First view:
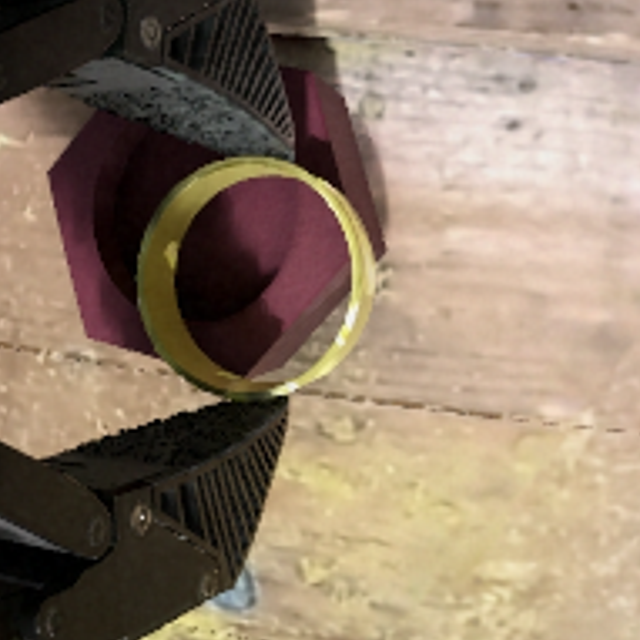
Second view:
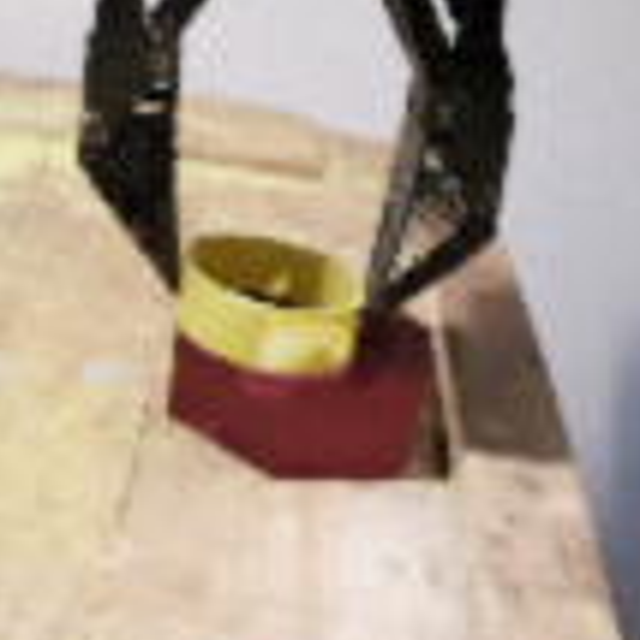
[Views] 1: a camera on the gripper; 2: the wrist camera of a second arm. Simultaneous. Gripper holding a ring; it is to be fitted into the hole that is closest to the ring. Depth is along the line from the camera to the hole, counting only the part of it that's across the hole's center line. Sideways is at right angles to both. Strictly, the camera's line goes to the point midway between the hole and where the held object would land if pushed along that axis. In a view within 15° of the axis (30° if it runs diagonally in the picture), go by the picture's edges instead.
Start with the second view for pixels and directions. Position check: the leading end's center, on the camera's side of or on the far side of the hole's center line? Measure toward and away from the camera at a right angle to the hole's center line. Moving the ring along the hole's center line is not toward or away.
Camera's side

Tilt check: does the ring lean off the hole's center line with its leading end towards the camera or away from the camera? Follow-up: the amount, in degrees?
3.2 deg away

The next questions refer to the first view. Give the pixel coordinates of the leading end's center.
(268, 278)

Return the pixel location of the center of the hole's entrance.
(190, 207)

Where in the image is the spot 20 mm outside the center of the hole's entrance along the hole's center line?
(156, 201)

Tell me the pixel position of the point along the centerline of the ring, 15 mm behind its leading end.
(251, 277)

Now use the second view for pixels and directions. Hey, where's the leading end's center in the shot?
(263, 330)

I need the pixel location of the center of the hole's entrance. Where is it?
(311, 321)

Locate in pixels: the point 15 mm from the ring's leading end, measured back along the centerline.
(271, 287)

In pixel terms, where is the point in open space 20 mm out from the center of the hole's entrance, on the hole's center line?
(321, 265)

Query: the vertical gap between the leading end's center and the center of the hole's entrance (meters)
0.0045

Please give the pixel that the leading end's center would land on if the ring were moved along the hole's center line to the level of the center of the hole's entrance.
(261, 343)

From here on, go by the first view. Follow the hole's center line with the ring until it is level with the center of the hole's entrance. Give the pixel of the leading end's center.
(274, 278)
